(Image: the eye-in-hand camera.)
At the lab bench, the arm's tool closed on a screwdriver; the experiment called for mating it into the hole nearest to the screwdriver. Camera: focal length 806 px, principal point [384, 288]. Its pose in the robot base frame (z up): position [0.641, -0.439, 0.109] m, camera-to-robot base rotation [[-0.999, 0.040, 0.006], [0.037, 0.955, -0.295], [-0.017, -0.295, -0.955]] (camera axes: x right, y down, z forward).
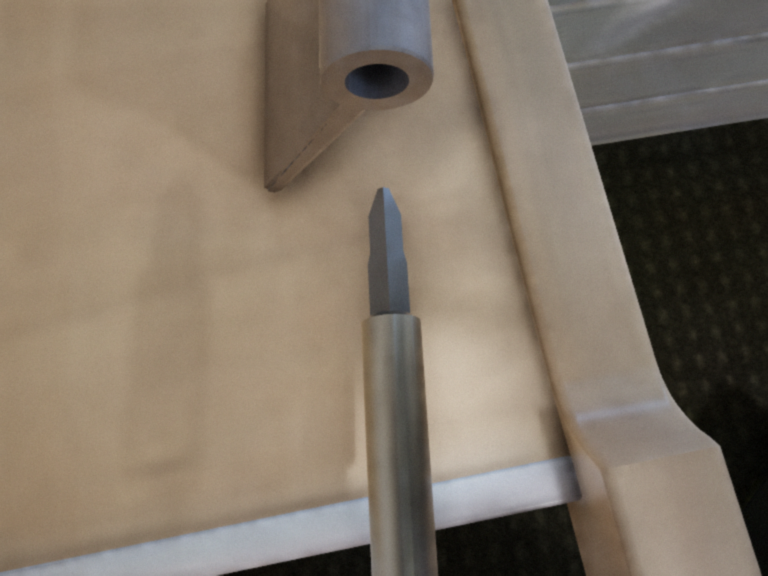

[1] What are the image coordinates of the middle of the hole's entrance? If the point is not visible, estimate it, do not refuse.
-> [376, 82]
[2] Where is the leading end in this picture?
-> [383, 189]
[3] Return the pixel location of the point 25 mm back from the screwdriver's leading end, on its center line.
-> [391, 344]
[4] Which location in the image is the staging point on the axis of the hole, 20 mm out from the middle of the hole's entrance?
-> [381, 203]
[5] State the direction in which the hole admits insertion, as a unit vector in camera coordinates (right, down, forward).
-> [-0.04, -0.95, 0.30]
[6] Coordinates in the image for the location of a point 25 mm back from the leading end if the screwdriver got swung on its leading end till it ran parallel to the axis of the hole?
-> [389, 345]
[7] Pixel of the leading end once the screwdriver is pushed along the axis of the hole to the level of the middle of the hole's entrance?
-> [380, 107]
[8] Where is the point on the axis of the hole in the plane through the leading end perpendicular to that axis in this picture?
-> [380, 168]
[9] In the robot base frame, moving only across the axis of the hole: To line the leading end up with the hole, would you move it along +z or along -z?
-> +z
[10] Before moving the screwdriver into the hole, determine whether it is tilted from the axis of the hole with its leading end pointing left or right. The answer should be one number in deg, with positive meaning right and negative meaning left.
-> -1
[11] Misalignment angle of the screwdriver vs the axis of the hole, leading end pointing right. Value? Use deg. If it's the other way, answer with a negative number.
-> -1
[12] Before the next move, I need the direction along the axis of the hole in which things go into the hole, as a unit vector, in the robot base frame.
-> [0.00, -1.00, 0.00]
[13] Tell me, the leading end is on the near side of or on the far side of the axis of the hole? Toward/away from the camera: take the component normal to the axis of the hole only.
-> Far side
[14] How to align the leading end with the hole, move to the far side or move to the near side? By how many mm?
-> Near side, 7.8 mm
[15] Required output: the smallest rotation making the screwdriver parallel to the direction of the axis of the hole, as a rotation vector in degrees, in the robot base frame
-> [-2, 0, -1]
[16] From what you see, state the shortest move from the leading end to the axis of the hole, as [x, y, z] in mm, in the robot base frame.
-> [0.3, 0.0, 7.8]
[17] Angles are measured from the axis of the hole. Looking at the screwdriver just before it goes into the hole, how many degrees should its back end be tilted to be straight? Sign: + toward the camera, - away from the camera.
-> -2°
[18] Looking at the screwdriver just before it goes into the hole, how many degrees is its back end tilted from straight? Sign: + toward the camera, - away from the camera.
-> +2°
